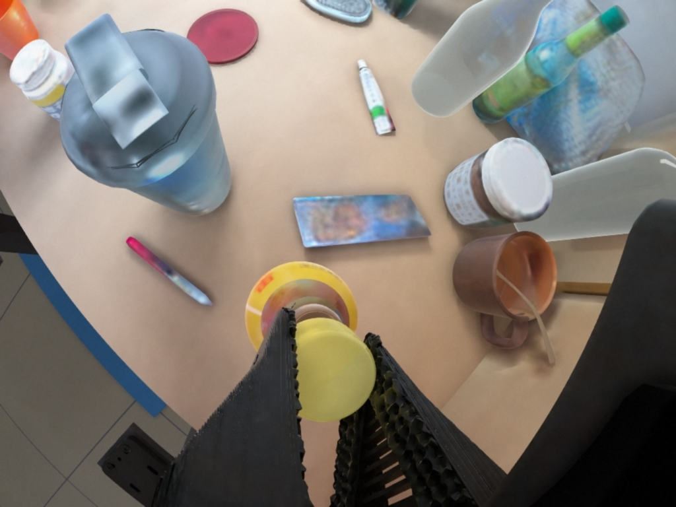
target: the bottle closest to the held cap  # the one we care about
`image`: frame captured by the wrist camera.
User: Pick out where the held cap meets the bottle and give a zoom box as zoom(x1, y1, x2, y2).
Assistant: zoom(240, 240, 410, 410)
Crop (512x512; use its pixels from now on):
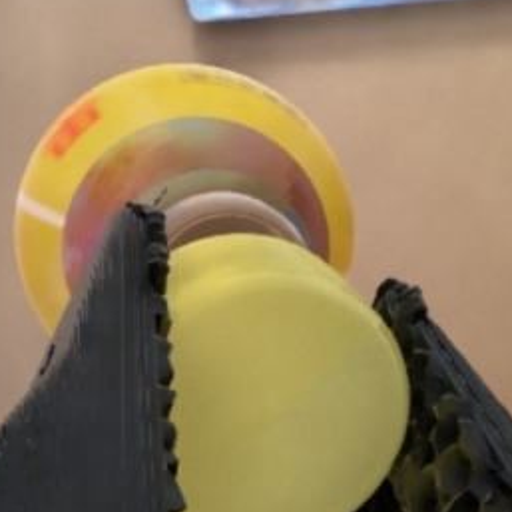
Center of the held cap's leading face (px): (236, 365)
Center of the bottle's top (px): (228, 290)
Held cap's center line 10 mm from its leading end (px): (254, 396)
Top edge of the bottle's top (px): (228, 204)
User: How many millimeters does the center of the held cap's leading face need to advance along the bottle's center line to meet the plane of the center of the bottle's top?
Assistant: Can't tell exactly when looking along the axis: roughly 23 to 39 mm. A look from the side would settle it.
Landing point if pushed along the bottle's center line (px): (199, 304)
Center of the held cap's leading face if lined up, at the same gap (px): (273, 348)
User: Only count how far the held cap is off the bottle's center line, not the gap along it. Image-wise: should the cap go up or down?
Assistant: Up
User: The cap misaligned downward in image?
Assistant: Yes
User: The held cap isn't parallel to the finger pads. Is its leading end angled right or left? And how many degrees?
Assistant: 2° right
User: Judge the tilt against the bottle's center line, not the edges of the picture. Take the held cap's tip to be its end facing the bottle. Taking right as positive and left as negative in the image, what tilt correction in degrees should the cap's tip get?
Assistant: 2°
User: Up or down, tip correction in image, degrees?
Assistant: Down 4°
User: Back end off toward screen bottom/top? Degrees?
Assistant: Toward screen bottom, 4°
